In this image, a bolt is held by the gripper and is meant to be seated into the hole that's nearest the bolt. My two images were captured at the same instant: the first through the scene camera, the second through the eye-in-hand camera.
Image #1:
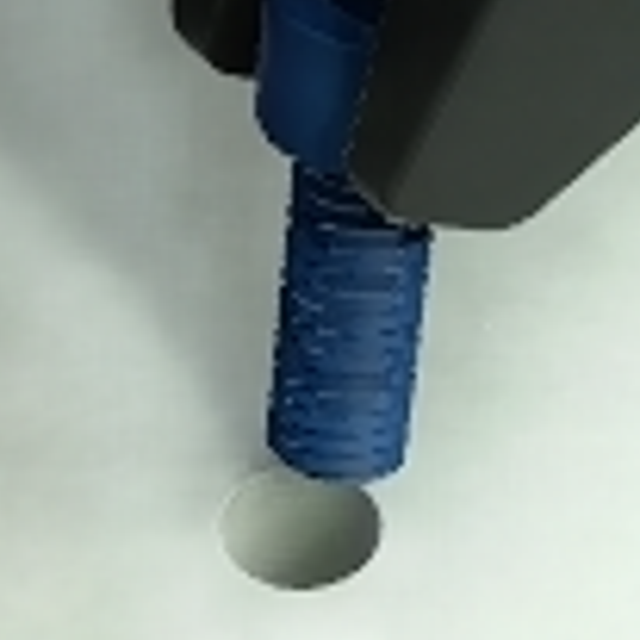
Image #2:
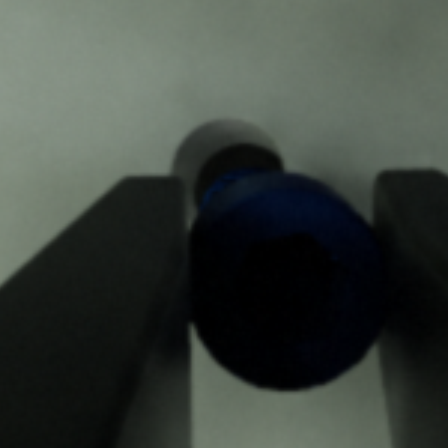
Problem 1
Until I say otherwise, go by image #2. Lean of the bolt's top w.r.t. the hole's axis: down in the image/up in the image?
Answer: down

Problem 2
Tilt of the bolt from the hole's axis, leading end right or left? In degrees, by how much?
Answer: left, 10 degrees

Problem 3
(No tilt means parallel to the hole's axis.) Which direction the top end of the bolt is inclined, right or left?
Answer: It is inclined to the right.

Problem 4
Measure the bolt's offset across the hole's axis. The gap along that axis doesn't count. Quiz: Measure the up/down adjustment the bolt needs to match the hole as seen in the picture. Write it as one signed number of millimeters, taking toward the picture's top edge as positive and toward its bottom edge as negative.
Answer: +3.7 mm

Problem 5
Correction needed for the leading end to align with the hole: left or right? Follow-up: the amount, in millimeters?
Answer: left, 1.9 mm
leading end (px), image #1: (335, 448)
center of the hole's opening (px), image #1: (300, 526)
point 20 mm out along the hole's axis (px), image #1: (292, 280)
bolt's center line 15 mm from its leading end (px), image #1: (361, 216)
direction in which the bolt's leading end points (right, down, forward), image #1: [-0.14, 0.77, 0.62]
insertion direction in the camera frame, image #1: [-0.05, 0.56, 0.83]
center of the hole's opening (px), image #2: (227, 174)
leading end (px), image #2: (249, 218)
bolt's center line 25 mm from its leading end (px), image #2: (284, 279)
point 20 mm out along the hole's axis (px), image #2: (197, 140)
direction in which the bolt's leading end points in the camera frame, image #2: [-0.05, 0.01, 1.00]
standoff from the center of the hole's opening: 2.5 mm
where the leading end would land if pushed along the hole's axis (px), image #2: (252, 220)
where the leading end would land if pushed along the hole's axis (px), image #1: (335, 477)

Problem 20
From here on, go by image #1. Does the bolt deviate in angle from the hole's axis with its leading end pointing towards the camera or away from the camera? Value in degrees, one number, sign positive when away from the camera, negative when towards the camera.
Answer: -16

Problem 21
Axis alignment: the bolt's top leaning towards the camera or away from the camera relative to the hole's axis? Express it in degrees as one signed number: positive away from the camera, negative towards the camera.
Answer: 16
